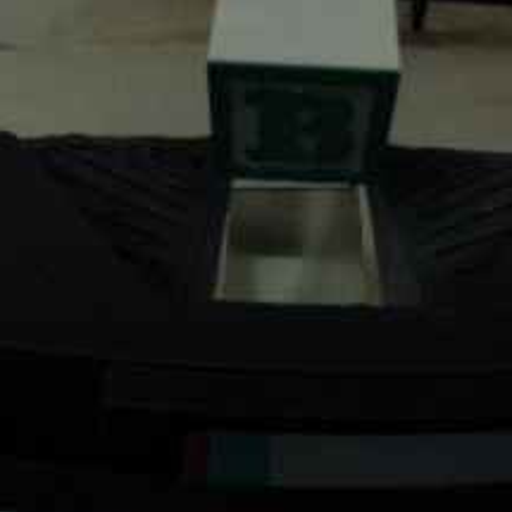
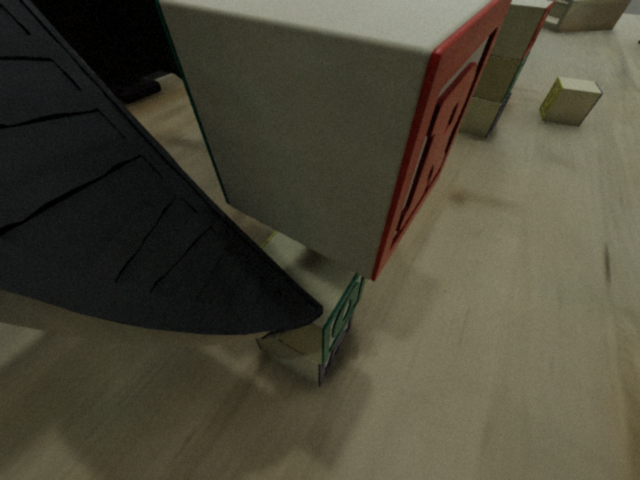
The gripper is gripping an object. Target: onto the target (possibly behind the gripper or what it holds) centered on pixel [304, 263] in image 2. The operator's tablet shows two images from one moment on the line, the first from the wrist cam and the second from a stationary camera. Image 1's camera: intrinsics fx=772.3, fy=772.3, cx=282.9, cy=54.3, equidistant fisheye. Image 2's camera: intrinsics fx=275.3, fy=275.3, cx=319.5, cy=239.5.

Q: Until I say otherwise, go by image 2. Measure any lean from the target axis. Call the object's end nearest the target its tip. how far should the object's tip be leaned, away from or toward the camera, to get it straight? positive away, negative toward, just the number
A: -2°
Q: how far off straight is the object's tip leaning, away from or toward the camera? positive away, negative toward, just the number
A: +2°
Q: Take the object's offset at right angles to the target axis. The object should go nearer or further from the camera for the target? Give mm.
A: Further, 5.5 mm.
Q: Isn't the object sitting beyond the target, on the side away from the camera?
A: No
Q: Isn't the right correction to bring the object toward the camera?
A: No
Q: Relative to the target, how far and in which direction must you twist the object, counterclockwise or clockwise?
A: Twist it 3° counterclockwise.
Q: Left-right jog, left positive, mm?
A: 7.7 mm
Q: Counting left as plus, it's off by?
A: -7.7 mm
